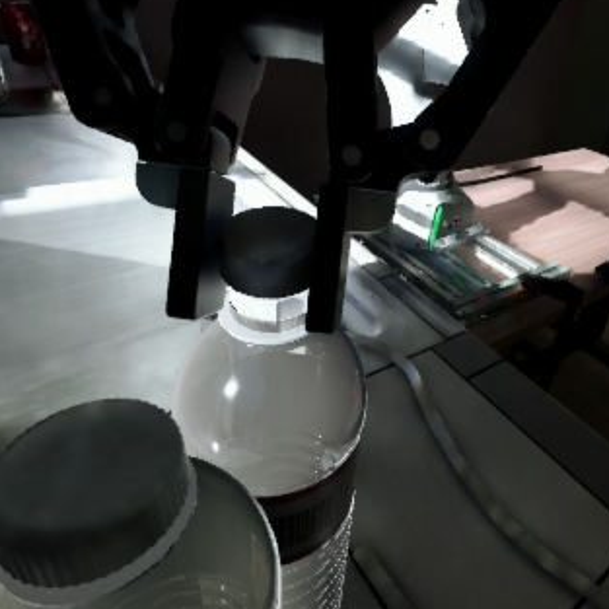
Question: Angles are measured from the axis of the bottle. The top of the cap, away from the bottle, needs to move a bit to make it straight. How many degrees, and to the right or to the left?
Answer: 3.1° to the right
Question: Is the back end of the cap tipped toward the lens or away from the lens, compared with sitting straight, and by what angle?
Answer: Toward the lens, 6.9°
